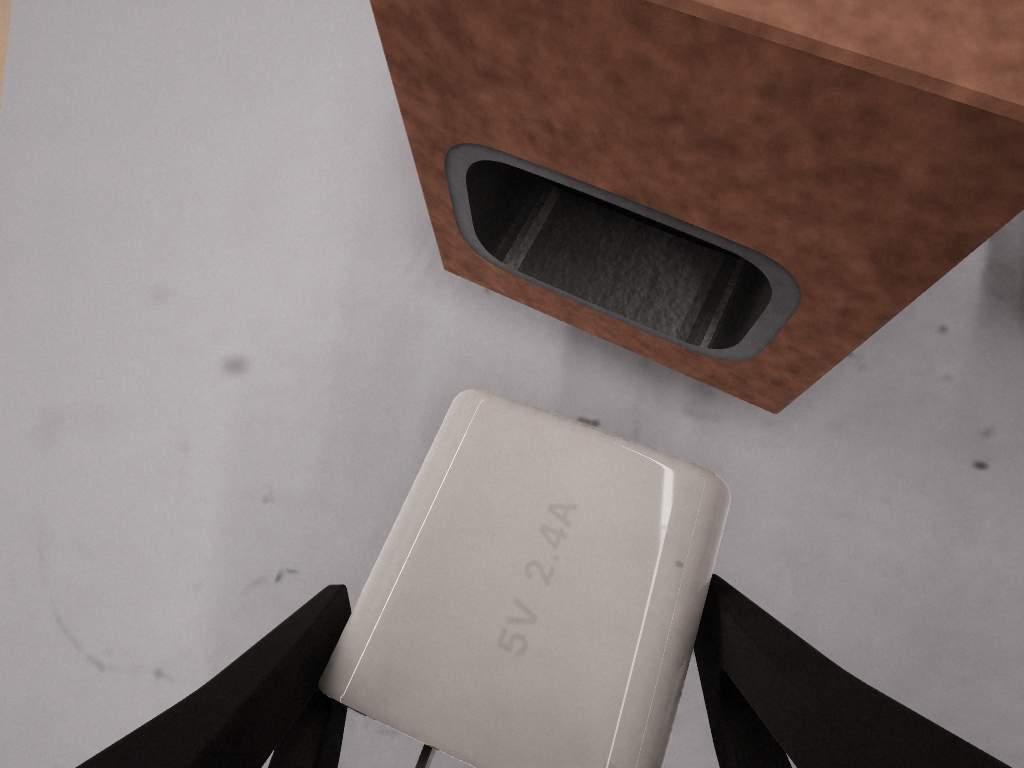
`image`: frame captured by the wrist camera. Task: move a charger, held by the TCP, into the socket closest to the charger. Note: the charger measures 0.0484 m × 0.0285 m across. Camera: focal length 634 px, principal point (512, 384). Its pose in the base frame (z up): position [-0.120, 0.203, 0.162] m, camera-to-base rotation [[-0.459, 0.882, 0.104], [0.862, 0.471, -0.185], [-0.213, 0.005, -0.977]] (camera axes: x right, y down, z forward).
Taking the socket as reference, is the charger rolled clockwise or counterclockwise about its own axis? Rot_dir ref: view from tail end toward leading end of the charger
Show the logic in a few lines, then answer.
Across its leading end, its midline runs from (462, 408) to (721, 501)
Matched to the socket, that would run from (461, 406) to (720, 502)
So it's rolled about 2° counterclockwise
=> counterclockwise
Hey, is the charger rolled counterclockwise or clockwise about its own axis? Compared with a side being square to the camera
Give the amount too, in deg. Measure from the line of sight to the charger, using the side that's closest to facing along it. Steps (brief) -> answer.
Across its leading end, its midline runs from (462, 408) to (721, 501)
Square to the camera, that would run from (461, 405) to (719, 502)
So it's rolled about 2° counterclockwise
=> counterclockwise, 2 degrees
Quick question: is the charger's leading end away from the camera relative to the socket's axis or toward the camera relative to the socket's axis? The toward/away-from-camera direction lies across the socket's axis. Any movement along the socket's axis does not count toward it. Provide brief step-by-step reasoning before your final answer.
Leading end at (586, 452), socket at (605, 262)
Gap along the axis ≈ 26.5 mm
Pushed straight in, it lands at (645, 329)
Its miss has a component of 43.0 px away from the camera
Scale that way ≈ 2.71 px/mm
Offset = 43.0 / 2.71 = 15.9 mm
=> away
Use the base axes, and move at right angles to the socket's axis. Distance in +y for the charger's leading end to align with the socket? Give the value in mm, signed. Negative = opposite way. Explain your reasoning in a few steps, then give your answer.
Move right ≈ -11.5 mm, along [-0.03, 1.00, -0.09]
Move away from the camera ≈ -15.9 mm, along [0.38, -0.07, -0.92]
y: -11.5 × 1.0 + -15.9 × -0.07 = -10.4 mm
=> -10.4
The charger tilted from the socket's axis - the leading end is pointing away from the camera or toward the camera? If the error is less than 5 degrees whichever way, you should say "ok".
away
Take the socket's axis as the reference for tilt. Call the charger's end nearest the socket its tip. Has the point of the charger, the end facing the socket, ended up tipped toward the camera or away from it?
Away from it
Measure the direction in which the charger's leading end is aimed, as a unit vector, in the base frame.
[-0.87, -0.15, -0.47]
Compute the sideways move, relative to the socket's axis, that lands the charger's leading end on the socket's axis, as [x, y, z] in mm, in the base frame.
[-5.7, -10.3, 15.6]
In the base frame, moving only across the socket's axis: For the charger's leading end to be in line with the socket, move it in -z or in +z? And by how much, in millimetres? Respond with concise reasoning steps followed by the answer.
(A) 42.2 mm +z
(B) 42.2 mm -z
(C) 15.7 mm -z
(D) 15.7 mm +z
Move right ≈ -11.5 mm, along [-0.03, 1.00, -0.09]
Move away from the camera ≈ -15.9 mm, along [0.38, -0.07, -0.92]
z: -11.5 × -0.09 + -15.9 × -0.92 = 15.7 mm
=> D
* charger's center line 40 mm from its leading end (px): (501, 686)
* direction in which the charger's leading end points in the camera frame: [0.37, -0.84, 0.40]
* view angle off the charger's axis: 70 degrees
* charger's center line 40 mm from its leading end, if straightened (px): (480, 674)
